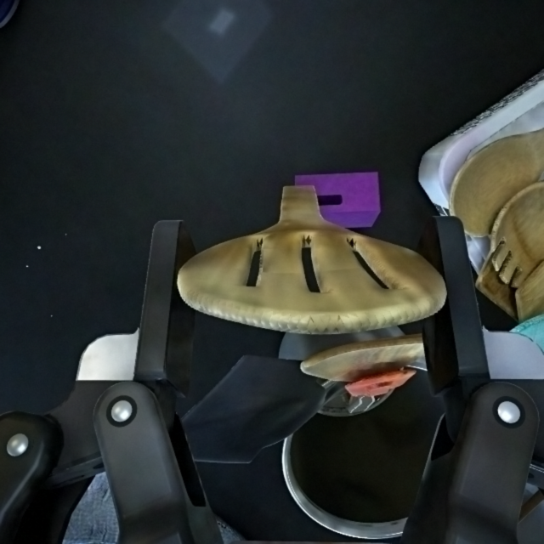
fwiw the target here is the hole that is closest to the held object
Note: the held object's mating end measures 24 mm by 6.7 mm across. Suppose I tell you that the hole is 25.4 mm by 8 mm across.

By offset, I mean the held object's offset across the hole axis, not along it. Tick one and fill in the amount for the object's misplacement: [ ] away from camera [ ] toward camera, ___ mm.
Away from camera, 5 mm
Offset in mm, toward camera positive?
-5 mm
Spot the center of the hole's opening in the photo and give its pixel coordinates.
[325, 200]
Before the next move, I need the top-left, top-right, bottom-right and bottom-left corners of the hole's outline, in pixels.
[309, 195], [342, 194], [342, 204], [309, 205]
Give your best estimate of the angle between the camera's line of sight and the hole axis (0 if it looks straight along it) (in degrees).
19
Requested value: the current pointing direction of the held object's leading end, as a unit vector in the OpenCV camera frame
[0.03, -0.23, 0.97]
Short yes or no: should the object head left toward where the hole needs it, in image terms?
No
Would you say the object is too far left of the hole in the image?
Yes
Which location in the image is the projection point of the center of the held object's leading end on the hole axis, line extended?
[326, 198]
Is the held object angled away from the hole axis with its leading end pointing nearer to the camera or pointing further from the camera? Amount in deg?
24° further
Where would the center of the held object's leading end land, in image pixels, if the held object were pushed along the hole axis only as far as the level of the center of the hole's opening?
[298, 191]
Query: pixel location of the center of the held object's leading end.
[298, 189]
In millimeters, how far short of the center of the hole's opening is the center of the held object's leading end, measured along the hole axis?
3 mm
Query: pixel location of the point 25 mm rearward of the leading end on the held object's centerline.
[299, 191]
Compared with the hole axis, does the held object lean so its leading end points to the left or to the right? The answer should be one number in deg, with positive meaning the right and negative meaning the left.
-3
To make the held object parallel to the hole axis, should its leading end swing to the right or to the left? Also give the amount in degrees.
3° right
